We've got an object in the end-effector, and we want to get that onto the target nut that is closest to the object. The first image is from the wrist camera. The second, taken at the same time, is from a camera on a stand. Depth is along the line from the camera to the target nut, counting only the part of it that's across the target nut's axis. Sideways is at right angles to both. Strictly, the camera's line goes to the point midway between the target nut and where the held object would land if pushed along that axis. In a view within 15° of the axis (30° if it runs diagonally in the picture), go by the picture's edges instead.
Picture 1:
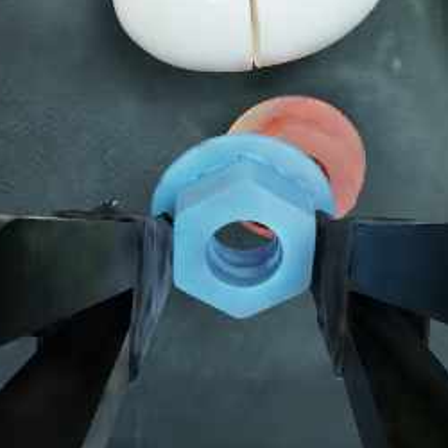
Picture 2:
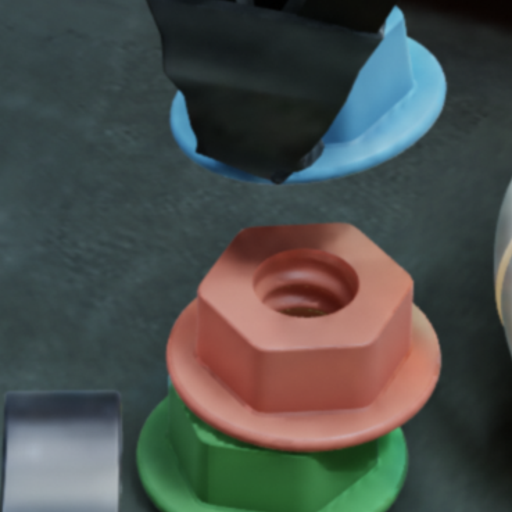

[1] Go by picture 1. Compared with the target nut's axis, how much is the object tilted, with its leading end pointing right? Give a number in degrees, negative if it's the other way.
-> 7.5
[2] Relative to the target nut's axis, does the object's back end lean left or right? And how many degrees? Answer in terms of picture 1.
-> 7.5° left
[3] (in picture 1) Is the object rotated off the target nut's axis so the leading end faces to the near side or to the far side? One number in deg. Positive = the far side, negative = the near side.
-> -7.2
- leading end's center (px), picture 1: (244, 216)
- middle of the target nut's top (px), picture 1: (300, 184)
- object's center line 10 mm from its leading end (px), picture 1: (244, 244)
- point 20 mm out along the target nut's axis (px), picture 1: (318, 217)
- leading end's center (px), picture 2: (309, 110)
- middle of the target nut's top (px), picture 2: (305, 283)
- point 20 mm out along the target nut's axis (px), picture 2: (308, 155)
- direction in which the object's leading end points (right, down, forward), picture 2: [0.13, 0.84, 0.53]
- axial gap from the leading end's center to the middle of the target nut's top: 17 mm
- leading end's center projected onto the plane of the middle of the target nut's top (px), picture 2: (306, 214)
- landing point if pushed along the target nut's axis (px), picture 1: (237, 189)
